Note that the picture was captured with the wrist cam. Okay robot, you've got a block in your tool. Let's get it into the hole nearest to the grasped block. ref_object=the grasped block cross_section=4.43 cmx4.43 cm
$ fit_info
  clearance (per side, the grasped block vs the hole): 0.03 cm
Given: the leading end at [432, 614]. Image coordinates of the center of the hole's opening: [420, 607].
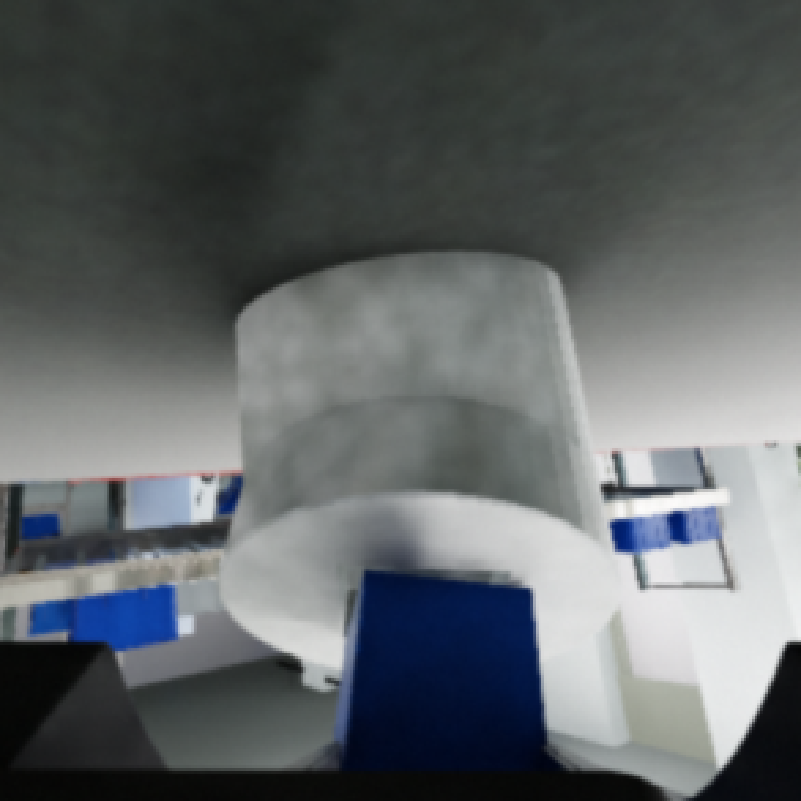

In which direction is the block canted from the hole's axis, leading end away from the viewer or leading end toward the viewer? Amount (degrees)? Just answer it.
0.6° toward

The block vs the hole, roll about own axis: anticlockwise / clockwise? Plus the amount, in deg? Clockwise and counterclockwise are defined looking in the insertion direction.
7.9° clockwise

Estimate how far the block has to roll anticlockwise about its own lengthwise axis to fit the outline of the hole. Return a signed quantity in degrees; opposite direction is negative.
7.9

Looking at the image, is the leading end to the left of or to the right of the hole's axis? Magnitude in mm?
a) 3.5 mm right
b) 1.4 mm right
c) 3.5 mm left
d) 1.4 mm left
a

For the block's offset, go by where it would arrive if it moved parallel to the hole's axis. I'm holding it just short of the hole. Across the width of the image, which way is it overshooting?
To the right.

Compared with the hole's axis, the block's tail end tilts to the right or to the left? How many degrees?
0.4° left

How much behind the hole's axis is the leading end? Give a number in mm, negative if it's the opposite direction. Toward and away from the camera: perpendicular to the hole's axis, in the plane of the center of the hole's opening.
0.3

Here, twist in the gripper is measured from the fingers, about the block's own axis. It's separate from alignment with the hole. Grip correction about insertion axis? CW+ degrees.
-12.0°

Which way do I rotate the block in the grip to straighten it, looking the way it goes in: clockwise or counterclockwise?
counterclockwise

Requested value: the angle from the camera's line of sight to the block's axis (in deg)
66.8

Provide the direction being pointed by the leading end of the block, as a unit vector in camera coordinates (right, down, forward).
[0.01, -0.70, 0.72]

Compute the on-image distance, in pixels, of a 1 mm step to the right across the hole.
3.6

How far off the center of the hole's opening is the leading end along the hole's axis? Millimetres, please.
1.8 mm

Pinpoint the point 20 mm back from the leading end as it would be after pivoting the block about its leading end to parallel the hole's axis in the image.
[431, 691]

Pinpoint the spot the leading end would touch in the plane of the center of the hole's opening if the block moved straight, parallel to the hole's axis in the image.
[432, 608]

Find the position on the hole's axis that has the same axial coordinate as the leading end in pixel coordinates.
[420, 613]
